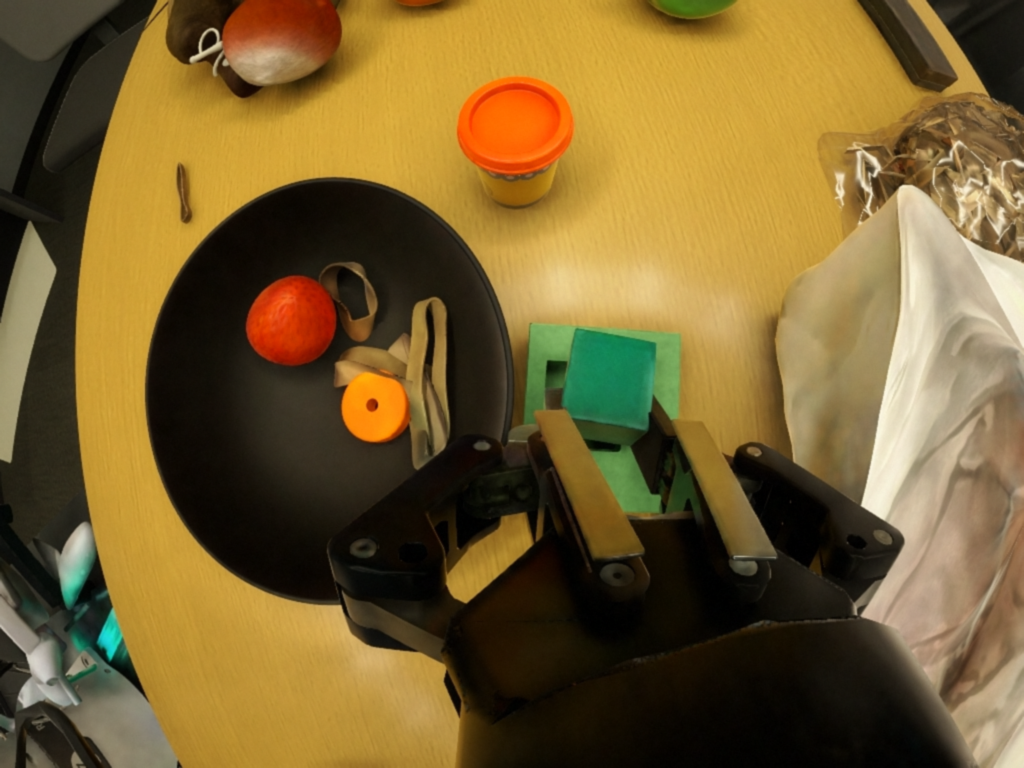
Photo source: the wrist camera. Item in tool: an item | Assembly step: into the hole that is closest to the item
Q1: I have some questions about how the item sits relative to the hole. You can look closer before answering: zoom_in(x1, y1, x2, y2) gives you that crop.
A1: zoom_in(520, 290, 720, 490)
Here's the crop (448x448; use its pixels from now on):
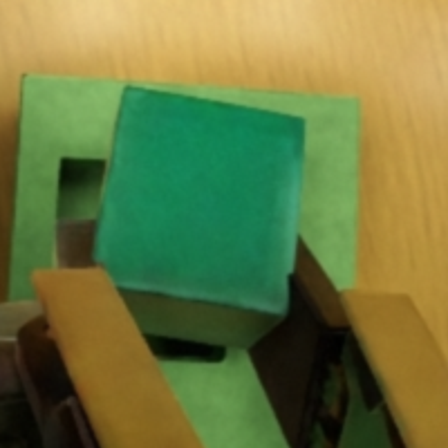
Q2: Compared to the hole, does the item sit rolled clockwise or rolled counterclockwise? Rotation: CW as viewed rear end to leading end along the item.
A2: clockwise
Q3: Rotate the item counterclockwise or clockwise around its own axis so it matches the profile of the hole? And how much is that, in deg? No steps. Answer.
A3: 7 degrees counterclockwise
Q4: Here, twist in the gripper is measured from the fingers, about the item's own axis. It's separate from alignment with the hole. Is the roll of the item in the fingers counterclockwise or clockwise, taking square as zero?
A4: clockwise
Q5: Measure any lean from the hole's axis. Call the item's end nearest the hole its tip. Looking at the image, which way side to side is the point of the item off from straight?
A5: Left
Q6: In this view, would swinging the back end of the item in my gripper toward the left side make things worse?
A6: No
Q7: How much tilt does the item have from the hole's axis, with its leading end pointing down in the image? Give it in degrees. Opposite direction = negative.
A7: 16
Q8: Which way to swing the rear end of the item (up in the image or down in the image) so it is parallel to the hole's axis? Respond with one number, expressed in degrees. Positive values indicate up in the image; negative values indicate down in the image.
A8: -16
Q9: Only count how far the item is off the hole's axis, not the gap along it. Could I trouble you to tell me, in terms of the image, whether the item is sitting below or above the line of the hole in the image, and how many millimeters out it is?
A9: Above, 2.7 mm
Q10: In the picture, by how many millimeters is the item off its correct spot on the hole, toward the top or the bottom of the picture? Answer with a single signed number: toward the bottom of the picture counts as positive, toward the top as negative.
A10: -2.7 mm
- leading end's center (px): (177, 244)
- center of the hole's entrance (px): (142, 260)
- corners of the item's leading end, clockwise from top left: (107, 141), (270, 172), (249, 352), (76, 321)
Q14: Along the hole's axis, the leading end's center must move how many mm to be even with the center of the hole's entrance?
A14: Hard to tell when looking along the axis: roughly 0 to 14 mm. A look from the side would help.
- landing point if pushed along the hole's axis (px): (172, 246)
